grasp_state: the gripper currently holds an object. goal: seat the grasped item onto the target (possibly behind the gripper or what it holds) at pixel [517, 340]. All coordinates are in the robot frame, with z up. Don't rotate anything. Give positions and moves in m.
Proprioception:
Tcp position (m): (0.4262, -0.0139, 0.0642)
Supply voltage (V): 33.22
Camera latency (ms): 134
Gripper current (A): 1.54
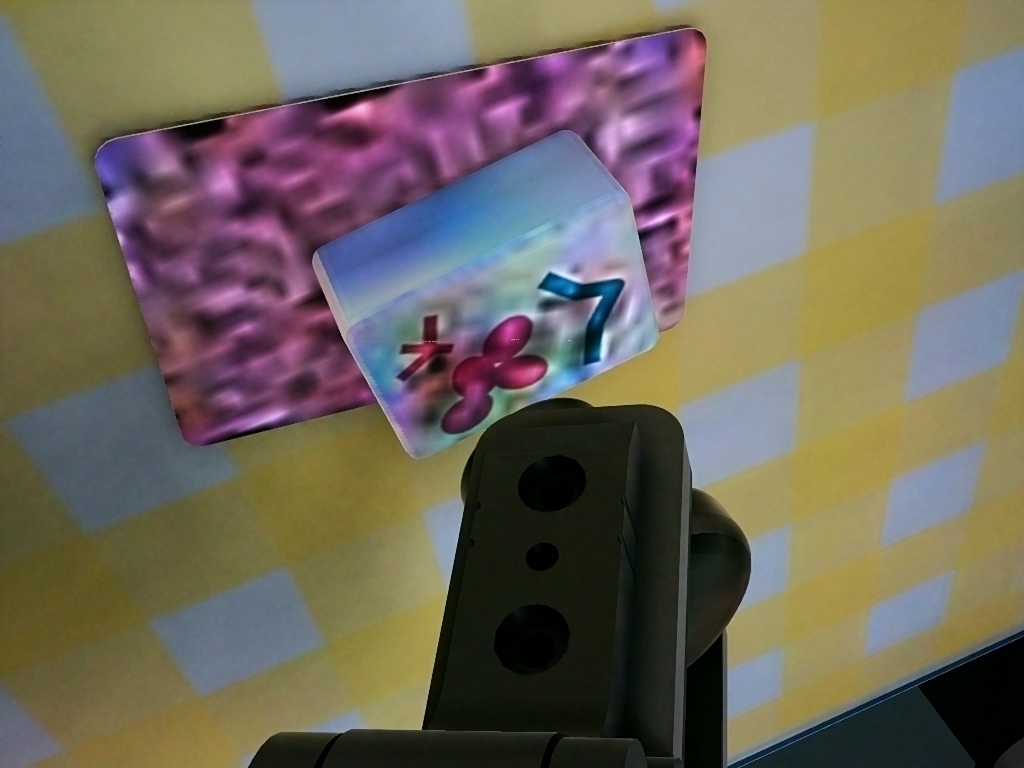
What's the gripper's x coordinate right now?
0.4262 m

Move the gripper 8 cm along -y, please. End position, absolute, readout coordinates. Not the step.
(0.4262, -0.0939, 0.0642)

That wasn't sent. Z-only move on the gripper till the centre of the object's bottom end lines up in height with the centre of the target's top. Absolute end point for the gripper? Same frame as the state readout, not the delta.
(0.4262, -0.0139, 0.0432)

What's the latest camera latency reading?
134 ms
